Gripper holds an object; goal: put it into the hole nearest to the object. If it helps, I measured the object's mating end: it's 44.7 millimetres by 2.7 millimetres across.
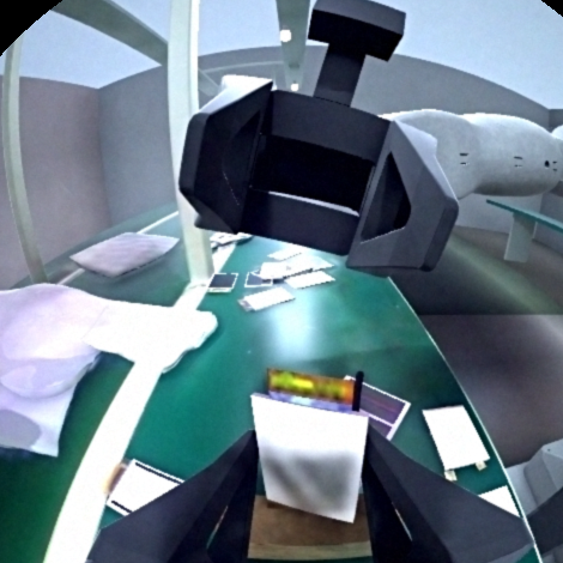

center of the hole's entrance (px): [310, 505]
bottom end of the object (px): [309, 510]
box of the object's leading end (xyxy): [267, 495, 354, 523]
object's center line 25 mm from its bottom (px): [308, 477]
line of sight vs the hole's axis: 21 deg
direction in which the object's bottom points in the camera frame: [0.02, 0.95, 0.31]
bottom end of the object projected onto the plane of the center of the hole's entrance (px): [309, 515]
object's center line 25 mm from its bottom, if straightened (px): [309, 490]
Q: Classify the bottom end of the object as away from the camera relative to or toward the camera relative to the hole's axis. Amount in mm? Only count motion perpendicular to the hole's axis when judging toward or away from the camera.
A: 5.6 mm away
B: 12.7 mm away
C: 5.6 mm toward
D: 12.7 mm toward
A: C
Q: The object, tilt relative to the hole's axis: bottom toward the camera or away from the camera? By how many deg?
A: toward, 15 deg
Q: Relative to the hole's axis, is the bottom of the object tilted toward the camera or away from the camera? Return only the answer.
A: toward
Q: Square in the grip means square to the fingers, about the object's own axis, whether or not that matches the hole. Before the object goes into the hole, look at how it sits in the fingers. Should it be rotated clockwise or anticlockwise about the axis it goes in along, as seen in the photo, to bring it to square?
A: It should be rotated anticlockwise.
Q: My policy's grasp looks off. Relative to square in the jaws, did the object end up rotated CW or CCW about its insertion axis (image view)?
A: CW
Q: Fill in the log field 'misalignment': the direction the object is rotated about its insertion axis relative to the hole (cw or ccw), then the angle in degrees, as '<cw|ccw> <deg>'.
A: cw 22
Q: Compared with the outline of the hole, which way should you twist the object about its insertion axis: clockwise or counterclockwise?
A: Twist it counterclockwise.
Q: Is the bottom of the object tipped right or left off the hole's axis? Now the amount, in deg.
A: right, 1 deg
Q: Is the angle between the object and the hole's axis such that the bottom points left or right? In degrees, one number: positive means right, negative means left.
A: 1
